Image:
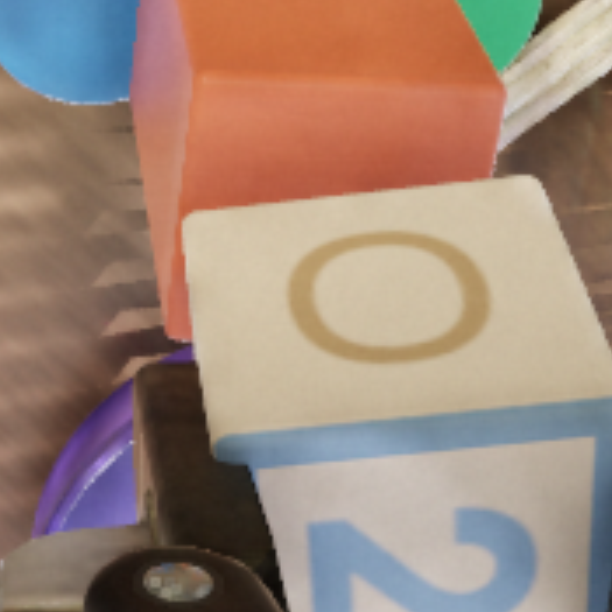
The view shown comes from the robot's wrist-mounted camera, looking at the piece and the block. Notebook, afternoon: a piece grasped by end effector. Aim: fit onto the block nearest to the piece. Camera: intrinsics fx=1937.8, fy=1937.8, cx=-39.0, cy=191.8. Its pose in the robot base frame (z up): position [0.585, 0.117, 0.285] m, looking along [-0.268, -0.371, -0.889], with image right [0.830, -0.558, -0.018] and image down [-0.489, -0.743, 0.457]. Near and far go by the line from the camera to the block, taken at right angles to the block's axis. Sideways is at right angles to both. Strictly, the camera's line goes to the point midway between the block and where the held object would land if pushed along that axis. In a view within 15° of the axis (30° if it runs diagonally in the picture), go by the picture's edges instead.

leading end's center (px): (363, 327)
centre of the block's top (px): (332, 221)
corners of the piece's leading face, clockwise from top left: (179, 207), (539, 167), (532, 437), (206, 469)
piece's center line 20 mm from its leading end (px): (401, 478)
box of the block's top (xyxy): [163, 71, 514, 360]
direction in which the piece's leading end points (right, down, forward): [0.02, -0.56, 0.83]
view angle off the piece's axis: 39 degrees
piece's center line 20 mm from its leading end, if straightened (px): (404, 455)
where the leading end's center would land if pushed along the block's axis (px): (337, 246)

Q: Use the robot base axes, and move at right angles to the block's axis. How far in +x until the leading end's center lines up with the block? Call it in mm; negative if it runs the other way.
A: 1

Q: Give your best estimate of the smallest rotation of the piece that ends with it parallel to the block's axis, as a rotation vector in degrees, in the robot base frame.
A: [-6, 4, 0]

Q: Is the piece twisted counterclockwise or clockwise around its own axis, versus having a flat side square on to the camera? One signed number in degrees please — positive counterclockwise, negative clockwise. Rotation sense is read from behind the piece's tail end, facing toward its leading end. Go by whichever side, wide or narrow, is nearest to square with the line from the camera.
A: -9

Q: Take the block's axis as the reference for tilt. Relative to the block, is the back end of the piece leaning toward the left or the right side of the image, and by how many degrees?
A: Toward the left side, 2 degrees

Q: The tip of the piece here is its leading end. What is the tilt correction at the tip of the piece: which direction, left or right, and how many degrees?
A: Left, 2°

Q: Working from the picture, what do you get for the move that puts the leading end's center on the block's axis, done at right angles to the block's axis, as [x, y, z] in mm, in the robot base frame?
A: [1.0, 2.8, 0.0]

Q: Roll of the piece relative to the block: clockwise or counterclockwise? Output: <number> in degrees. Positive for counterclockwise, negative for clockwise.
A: 11

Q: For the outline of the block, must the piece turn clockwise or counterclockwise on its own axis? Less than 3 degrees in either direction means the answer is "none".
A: clockwise

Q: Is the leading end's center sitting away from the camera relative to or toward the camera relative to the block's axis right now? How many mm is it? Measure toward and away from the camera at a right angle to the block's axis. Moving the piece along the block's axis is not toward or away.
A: 3 mm away

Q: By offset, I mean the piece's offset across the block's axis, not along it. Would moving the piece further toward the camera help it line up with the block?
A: Yes

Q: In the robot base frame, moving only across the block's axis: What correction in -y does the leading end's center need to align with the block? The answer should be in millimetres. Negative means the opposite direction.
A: -3

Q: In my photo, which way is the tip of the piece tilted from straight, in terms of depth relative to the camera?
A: Toward the camera

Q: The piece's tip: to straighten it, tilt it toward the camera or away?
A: Away, by 6°.
